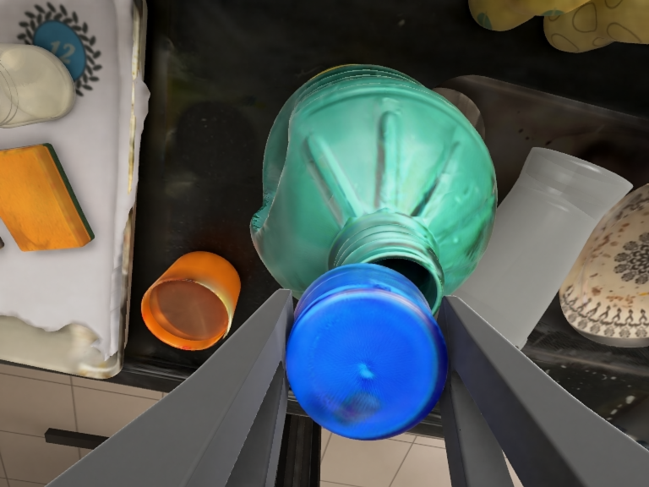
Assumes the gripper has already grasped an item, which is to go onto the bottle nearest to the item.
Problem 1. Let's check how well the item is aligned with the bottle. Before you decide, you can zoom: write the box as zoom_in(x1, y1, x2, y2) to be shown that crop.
zoom_in(220, 200, 490, 470)
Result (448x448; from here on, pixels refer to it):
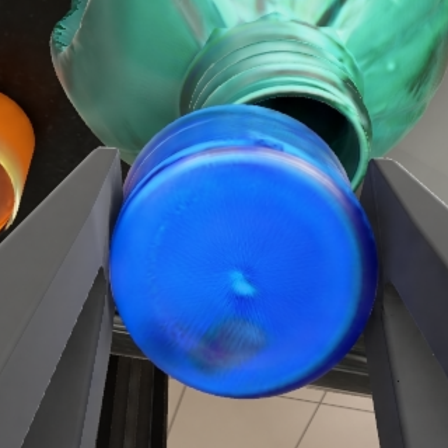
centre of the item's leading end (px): [235, 217]
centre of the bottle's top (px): [285, 163]
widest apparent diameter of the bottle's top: 171 px
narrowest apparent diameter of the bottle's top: 138 px
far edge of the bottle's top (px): [296, 228]
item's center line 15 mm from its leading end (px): [240, 258]
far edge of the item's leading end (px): [257, 325]
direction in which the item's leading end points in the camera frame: [0.06, -0.10, 0.99]
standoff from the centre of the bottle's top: 9.1 mm
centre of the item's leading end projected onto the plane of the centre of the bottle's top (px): [231, 180]

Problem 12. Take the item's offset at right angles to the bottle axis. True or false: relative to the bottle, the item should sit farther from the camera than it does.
False

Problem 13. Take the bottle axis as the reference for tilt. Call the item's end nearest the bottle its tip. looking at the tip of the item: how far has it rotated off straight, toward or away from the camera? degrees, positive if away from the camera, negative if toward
+20.9°
